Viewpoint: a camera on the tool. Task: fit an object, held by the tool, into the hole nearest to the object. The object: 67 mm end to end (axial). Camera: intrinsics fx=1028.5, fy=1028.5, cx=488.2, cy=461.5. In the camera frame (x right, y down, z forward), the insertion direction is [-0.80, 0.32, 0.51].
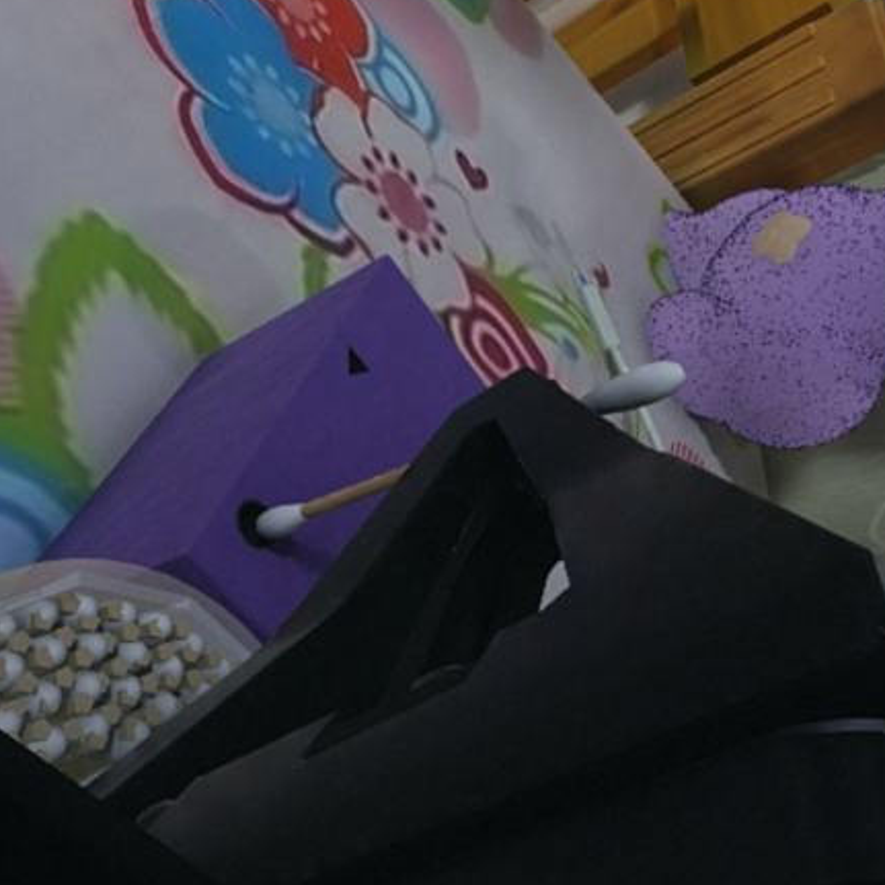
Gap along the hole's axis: 0 mm
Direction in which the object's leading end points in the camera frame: [-0.77, 0.27, 0.58]
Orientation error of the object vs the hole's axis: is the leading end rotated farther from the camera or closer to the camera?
Farther
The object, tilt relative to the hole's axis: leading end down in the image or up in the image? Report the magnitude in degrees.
Up, 2°
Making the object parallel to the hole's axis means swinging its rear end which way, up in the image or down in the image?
Up
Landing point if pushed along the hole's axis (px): x=257, y=529
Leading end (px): x=260, y=528
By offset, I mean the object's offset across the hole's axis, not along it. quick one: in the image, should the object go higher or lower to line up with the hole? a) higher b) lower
a
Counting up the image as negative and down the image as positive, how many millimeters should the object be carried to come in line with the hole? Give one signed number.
-1 mm
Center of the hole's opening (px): x=257, y=524
